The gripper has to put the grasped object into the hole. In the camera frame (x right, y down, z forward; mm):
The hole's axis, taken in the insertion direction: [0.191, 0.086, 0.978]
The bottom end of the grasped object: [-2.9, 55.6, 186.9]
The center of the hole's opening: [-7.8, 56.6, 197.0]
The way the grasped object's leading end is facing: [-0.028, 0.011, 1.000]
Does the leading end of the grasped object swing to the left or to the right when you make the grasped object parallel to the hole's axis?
right
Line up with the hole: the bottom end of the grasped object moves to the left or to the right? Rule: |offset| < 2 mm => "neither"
left
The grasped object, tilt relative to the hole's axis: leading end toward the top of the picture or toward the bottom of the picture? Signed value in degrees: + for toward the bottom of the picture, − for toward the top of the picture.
-4.4
